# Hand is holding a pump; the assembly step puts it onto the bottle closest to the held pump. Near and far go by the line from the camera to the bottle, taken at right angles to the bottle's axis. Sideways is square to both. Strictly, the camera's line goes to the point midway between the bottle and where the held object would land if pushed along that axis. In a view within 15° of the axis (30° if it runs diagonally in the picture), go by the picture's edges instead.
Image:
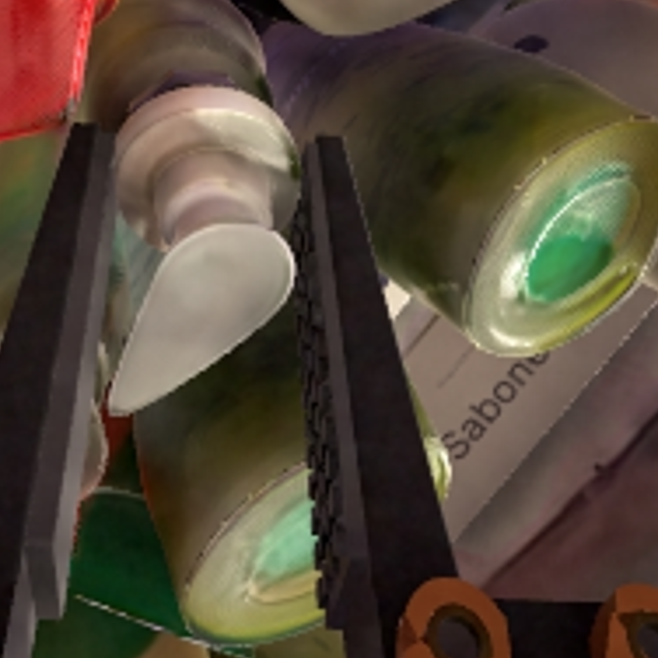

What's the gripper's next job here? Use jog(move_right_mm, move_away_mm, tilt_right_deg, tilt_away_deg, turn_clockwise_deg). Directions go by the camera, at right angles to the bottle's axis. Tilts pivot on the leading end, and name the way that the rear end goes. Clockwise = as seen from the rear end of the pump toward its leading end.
jog(0.0, 0.6, 10, -16, 0)
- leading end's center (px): (202, 160)
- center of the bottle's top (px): (195, 141)
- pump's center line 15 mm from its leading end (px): (208, 221)
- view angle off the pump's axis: 37.9°
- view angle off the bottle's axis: 19.2°
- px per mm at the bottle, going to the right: 5.4
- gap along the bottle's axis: 0.0123 m
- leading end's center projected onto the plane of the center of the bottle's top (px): (194, 138)
